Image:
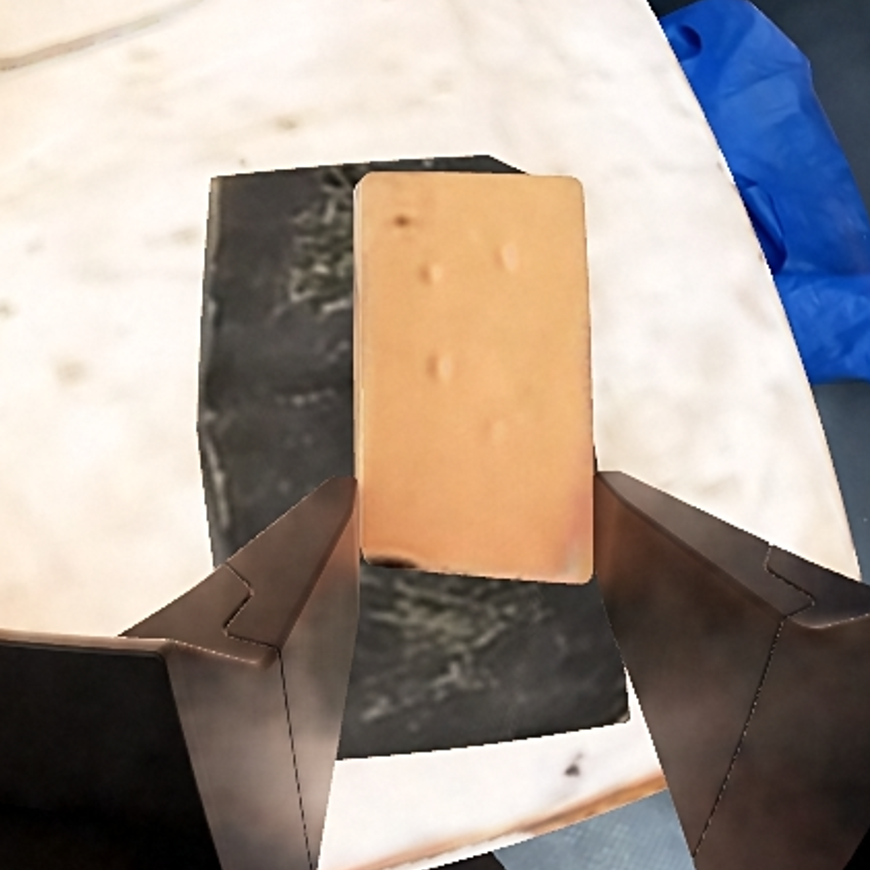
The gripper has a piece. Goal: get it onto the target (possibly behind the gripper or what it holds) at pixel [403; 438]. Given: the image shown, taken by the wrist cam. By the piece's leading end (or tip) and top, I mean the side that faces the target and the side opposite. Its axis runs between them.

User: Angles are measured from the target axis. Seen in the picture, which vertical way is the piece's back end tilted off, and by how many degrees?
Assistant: Down, 9°
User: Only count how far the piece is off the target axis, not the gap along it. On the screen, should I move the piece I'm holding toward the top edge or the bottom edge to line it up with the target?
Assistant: bottom
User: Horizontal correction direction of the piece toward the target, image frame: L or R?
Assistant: L
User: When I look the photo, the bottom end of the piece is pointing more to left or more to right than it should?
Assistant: right
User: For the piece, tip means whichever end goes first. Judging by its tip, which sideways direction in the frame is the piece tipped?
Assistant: Right
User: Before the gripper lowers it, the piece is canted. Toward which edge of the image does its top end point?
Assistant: Left
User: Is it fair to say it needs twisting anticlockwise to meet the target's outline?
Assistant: Yes
